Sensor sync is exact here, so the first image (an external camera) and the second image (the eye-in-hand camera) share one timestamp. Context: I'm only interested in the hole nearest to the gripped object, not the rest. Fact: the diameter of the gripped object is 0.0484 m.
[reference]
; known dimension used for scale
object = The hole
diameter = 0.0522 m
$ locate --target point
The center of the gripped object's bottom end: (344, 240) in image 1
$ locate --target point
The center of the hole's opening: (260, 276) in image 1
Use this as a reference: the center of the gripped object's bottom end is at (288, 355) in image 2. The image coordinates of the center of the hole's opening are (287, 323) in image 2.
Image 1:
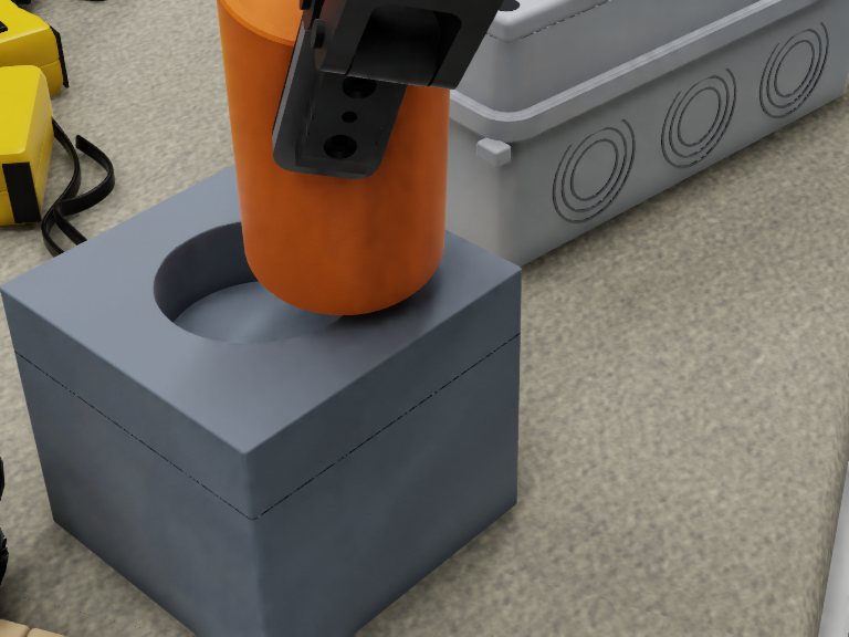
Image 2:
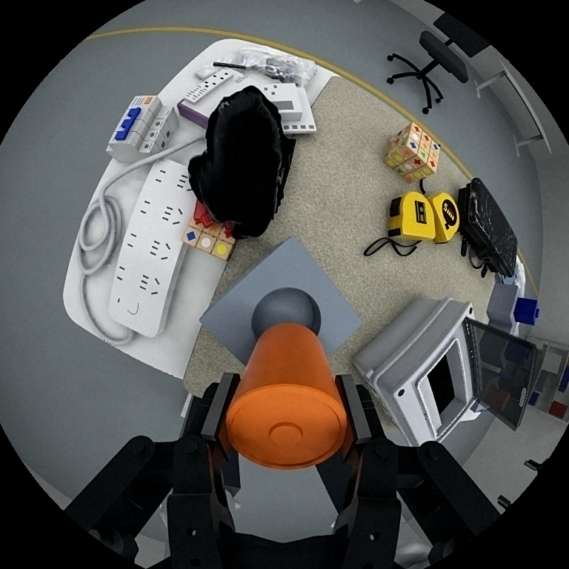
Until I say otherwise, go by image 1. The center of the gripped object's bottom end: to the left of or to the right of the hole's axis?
Right
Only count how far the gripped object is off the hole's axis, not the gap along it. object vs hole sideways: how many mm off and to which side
21.0 mm, right
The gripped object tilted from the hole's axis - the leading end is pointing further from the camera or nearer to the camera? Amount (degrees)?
Further, 13.3°
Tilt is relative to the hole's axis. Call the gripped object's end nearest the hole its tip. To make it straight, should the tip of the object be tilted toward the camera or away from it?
The tip should be tilted 13.3° toward the camera.
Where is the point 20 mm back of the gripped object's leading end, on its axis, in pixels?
(342, 182)
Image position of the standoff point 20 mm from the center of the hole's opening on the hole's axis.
(253, 208)
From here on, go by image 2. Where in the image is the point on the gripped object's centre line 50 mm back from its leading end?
(287, 393)
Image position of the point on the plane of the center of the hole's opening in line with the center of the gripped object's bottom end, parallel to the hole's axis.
(285, 350)
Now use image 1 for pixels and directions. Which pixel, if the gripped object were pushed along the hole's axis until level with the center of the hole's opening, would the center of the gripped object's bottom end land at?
(346, 273)
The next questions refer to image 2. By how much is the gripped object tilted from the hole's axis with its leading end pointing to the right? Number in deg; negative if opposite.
13.3
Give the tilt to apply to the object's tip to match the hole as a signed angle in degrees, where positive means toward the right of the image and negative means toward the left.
-13.3°
